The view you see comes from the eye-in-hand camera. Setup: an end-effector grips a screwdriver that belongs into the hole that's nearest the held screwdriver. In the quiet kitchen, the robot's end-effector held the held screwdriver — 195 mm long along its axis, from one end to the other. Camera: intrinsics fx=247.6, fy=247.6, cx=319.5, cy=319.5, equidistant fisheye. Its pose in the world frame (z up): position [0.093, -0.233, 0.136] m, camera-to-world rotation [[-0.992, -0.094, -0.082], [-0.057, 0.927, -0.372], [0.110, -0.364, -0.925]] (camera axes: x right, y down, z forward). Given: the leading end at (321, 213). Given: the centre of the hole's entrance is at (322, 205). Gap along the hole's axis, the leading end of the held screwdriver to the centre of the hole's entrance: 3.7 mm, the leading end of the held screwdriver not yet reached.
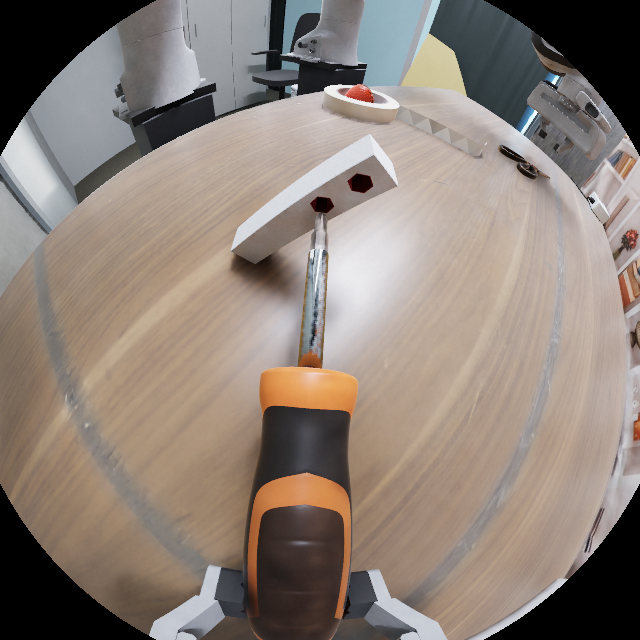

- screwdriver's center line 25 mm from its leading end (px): (318, 255)
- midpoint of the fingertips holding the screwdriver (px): (294, 578)
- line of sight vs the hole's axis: 42°
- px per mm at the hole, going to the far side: 1.5
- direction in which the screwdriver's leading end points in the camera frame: [0.06, -0.93, 0.37]
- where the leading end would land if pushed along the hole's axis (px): (322, 208)
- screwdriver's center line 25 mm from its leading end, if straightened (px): (318, 255)
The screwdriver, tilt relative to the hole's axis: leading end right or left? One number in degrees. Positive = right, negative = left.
0
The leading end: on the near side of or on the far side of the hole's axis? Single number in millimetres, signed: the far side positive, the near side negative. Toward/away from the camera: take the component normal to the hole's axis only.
+2.1
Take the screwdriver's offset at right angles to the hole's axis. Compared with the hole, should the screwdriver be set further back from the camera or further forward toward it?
Further forward
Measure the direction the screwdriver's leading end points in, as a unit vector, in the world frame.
[0.00, -1.00, 0.00]
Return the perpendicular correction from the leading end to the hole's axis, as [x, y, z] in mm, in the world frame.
[0.3, 0.0, 2.1]
